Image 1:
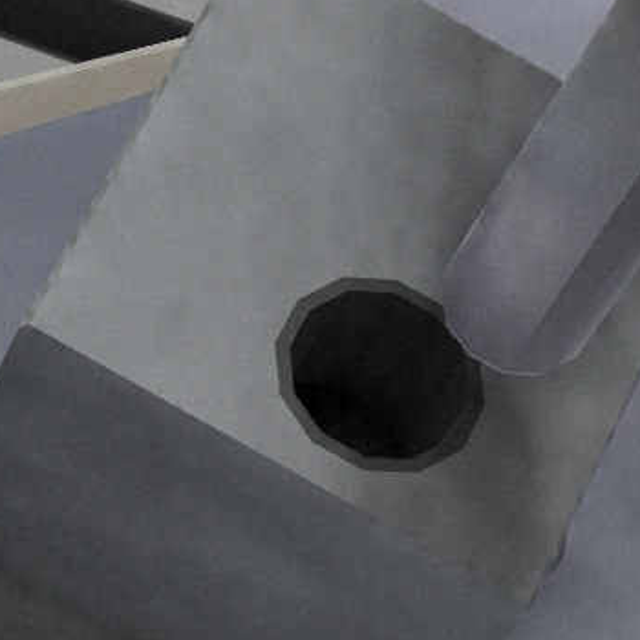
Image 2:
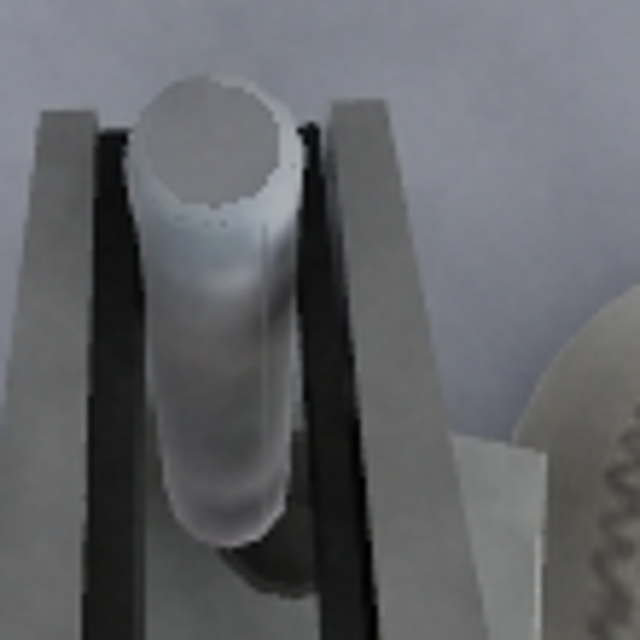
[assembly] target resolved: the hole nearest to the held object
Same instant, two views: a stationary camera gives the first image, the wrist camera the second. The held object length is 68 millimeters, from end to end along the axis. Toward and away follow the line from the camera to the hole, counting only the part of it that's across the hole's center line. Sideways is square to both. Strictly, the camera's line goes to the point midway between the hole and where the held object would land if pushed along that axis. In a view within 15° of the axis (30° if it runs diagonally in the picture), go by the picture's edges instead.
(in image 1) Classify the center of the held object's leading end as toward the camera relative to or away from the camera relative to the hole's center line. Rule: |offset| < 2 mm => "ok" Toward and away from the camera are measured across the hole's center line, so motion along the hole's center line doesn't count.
Away
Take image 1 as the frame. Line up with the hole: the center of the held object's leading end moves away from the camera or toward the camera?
Toward
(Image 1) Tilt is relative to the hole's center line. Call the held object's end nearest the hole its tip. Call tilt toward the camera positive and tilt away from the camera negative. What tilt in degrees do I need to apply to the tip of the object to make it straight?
-5°
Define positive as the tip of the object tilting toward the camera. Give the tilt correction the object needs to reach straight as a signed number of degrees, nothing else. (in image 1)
-5
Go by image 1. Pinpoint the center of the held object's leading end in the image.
[508, 315]
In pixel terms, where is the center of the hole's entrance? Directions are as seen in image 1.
[380, 374]
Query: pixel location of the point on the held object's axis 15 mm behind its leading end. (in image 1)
[579, 208]
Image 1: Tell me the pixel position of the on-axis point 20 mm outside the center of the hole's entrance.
[461, 253]
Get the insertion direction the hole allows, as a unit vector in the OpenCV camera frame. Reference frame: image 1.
[-0.30, 0.44, 0.85]
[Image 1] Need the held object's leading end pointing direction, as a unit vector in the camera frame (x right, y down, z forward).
[-0.32, 0.51, 0.80]
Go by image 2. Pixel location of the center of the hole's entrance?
[289, 509]
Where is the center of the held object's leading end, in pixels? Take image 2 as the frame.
[226, 485]
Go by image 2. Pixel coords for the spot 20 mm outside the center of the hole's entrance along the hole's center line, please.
[294, 422]
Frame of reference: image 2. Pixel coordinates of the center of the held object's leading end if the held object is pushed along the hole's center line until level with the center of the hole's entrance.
[227, 530]
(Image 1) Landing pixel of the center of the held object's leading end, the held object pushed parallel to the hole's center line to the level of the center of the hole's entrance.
[463, 379]
